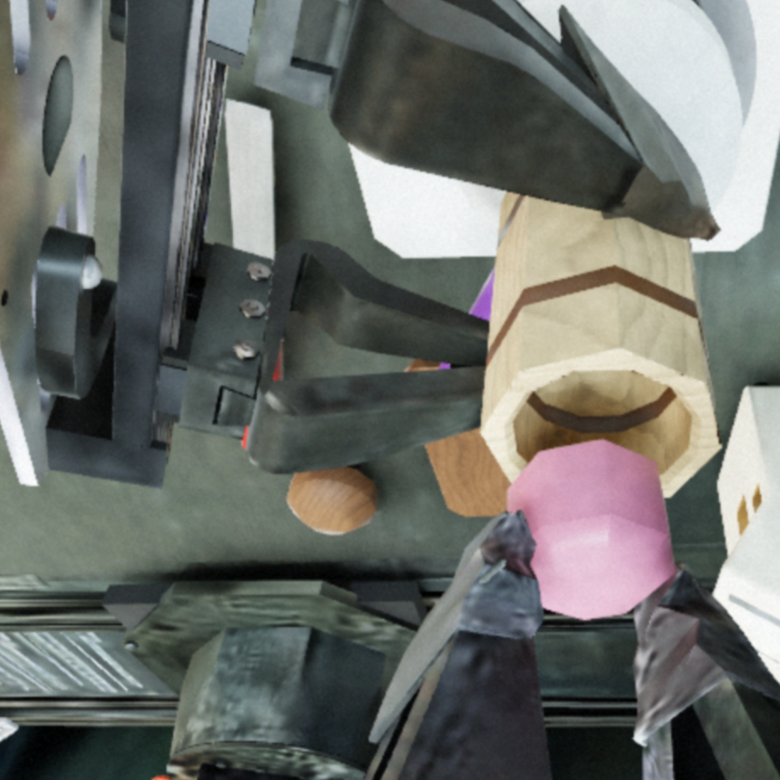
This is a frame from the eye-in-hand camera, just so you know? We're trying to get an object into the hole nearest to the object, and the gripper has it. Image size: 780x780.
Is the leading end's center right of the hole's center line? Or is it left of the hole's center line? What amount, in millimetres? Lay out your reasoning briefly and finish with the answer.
Leading end at (586, 476), hole at (603, 440)
Gap along the axis ≈ 5.9 mm
Pushed straight in, it lands at (585, 452)
Its miss has a component of 17.9 px left
Scale that way ≈ 5.31 px/mm
Offset = 17.9 / 5.31 = 3.4 mm
Final answer: 3.4 mm left
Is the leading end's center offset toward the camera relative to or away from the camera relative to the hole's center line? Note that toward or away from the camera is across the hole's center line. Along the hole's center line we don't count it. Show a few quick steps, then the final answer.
Leading end at (586, 476), hole at (603, 440)
Gap along the axis ≈ 5.9 mm
Pushed straight in, it lands at (585, 452)
Its miss has a component of 11.9 px away from the camera
Scale that way ≈ 3.48 px/mm
Offset = 11.9 / 3.48 = 3.4 mm
Final answer: Away
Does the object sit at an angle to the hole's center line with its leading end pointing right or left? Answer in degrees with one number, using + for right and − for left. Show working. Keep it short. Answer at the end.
Leading end at (586, 476)
20 mm back along its center line: (593, 564)
If it were straight, that would be at (586, 568)
The difference has a component of 6.6 px right
At about 5.87 px/mm, that's 6.6 / 5.87 = 1.1 mm
Its rear end leans asin(1.1 / 20) = 3° that way, so its leading end points left
Final answer: -3
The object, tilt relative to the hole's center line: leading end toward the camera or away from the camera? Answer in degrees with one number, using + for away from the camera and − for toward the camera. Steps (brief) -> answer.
Leading end at (586, 476)
20 mm back along its center line: (593, 564)
If it were straight, that would be at (586, 568)
The difference has a component of 3.0 px toward the camera
At about 3.1 px/mm, that's 3.0 / 3.1 = 1.0 mm
Its rear end leans asin(1.0 / 20) = 3° that way, so its leading end points away from the camera
Final answer: 3
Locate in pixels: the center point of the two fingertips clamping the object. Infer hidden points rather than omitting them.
(588, 541)
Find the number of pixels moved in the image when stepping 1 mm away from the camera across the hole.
3.5
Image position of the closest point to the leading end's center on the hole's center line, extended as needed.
(604, 464)
